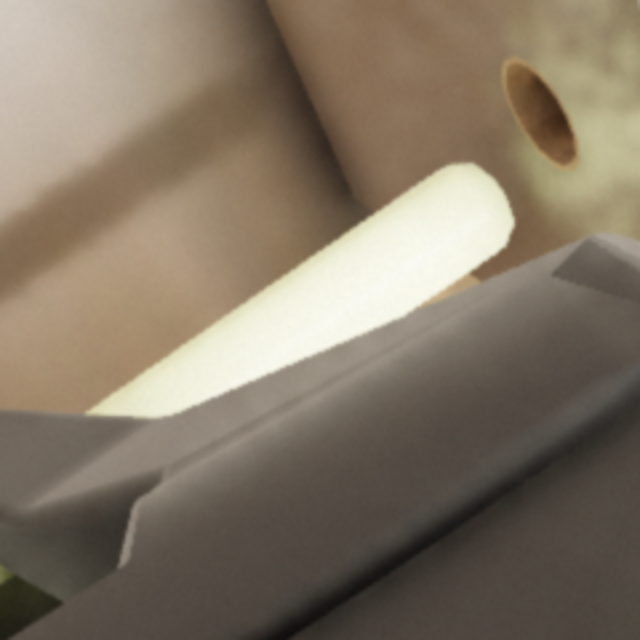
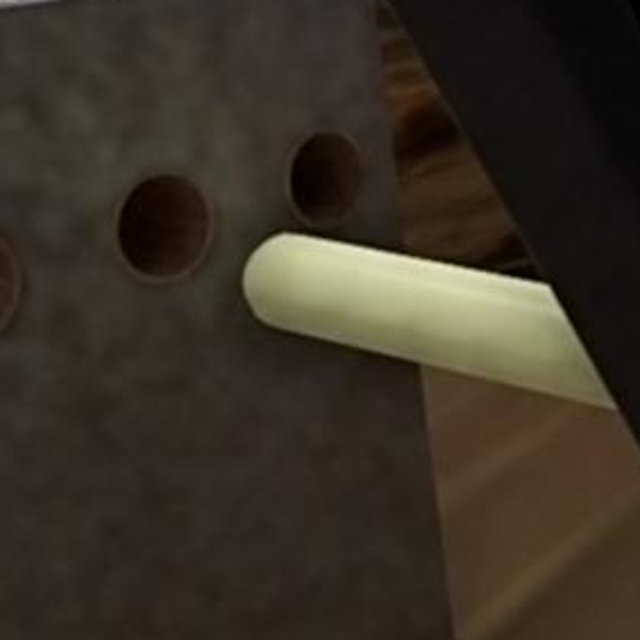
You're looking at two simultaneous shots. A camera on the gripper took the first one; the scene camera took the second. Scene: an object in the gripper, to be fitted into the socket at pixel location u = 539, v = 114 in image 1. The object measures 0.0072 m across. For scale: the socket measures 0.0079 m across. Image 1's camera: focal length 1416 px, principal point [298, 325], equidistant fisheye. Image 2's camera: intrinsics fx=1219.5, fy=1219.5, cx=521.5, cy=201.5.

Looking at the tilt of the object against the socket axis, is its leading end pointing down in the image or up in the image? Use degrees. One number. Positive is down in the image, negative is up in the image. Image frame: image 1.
-3
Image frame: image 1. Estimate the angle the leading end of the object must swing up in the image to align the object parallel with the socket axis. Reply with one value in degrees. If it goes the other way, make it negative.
-3
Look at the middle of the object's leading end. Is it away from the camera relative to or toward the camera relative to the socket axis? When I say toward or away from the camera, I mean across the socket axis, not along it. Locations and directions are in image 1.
Away
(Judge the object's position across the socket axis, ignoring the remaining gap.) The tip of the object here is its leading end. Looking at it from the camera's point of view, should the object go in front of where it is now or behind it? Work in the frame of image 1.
front
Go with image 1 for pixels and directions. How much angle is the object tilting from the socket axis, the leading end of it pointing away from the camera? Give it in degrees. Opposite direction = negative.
-5
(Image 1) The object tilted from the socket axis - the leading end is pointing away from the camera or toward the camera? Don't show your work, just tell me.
Toward
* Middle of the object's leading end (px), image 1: [497, 191]
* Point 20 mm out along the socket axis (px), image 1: [292, 260]
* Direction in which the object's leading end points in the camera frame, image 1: [0.83, -0.56, 0.06]
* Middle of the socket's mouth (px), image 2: [164, 226]
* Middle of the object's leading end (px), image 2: [265, 275]
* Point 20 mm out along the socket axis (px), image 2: [334, 256]
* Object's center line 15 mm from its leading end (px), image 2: [408, 307]
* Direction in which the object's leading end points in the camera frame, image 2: [-0.81, -0.12, 0.57]
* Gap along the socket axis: 3 mm
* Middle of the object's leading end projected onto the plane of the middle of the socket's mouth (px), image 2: [244, 271]
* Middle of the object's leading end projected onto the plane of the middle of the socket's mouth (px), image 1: [528, 172]
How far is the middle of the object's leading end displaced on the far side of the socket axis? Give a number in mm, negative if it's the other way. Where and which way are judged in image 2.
8
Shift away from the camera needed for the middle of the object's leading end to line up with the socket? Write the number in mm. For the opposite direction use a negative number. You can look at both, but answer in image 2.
-8
